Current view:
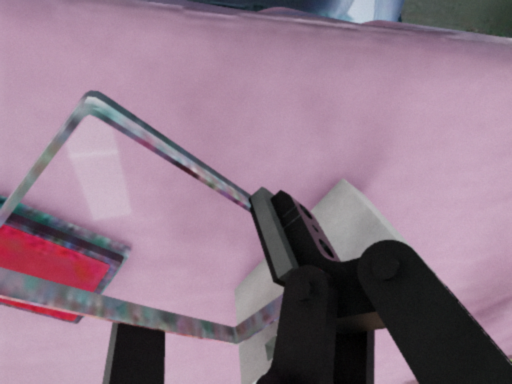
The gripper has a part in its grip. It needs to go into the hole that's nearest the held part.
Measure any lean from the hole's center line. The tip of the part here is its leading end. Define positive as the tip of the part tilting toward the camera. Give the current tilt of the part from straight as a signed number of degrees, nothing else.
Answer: -15
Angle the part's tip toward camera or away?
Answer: toward
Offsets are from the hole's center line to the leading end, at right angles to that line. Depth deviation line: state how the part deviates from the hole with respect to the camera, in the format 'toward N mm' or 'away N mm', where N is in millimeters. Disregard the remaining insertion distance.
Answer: away 3.2 mm
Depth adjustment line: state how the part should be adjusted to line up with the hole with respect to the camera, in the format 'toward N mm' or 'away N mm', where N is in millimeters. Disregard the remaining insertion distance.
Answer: toward 3.2 mm
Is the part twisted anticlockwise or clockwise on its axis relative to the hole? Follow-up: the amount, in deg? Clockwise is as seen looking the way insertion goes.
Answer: 1 degree clockwise
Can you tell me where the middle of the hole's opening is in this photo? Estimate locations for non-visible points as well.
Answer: (310, 315)
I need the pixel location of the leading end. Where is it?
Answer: (286, 303)
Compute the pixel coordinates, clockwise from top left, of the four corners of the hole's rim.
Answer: (264, 344), (357, 263), (366, 279), (267, 362)
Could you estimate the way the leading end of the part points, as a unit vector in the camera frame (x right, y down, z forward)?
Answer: [0.63, 0.49, 0.61]
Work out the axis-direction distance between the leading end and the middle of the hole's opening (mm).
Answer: 15.6
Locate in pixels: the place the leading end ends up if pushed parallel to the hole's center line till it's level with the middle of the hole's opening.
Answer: (306, 312)
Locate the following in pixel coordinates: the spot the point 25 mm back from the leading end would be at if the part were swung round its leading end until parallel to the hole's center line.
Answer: (250, 287)
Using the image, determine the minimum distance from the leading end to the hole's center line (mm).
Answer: 3.2
